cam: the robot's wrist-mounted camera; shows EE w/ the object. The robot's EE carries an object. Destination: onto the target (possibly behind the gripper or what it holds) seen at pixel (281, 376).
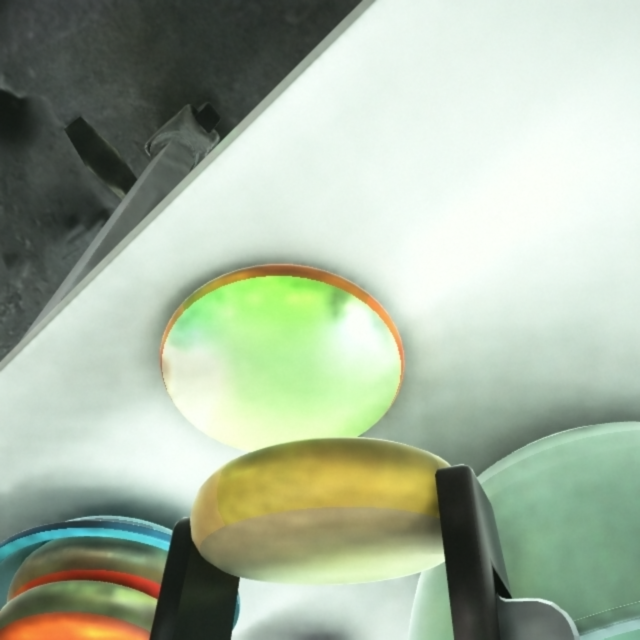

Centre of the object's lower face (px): (329, 479)
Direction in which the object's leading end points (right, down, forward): [-0.04, -0.81, 0.59]
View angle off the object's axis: 69°
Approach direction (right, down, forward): [-0.01, -0.55, 0.83]
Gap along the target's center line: 39.7 mm
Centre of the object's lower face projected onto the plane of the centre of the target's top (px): (327, 375)
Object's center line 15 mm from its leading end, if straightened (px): (331, 532)
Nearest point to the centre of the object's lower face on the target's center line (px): (273, 480)
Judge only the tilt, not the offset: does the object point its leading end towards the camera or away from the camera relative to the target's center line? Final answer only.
Towards
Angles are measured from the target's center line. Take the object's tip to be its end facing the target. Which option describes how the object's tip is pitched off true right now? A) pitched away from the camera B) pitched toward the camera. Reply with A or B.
B
